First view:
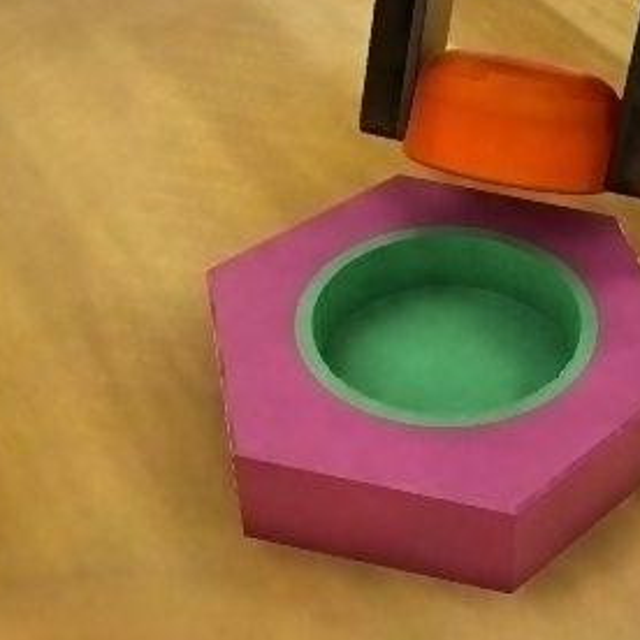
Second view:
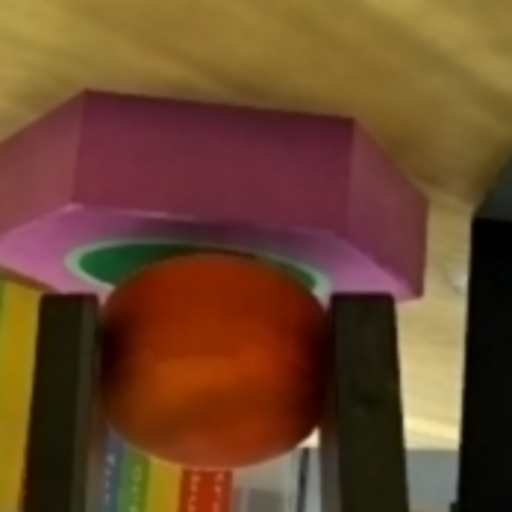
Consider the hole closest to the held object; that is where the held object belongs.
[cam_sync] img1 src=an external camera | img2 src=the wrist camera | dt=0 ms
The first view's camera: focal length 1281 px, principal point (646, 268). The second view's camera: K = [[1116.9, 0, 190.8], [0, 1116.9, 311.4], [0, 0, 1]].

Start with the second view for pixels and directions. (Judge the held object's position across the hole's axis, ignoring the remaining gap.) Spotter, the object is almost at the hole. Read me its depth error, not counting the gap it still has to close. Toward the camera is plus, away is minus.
+19 mm
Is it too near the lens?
Yes
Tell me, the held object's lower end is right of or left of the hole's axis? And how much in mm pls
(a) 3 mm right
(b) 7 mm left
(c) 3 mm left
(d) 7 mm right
a
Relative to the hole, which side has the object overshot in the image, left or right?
Right
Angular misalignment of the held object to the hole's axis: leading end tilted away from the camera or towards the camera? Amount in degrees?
away, 28 degrees
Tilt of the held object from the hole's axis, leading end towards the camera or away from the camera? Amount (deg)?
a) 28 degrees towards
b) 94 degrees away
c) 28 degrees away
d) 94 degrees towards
c
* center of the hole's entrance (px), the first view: (448, 317)
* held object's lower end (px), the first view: (507, 170)
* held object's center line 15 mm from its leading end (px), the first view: (526, 63)
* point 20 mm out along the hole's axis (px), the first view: (450, 196)
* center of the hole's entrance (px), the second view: (197, 276)
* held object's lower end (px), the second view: (213, 327)
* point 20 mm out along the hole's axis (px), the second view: (184, 410)
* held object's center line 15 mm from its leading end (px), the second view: (209, 425)
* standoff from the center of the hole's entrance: 11 mm
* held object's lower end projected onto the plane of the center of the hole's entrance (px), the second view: (221, 244)
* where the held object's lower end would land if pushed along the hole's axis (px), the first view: (504, 234)
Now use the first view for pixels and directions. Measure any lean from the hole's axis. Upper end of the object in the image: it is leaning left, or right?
right
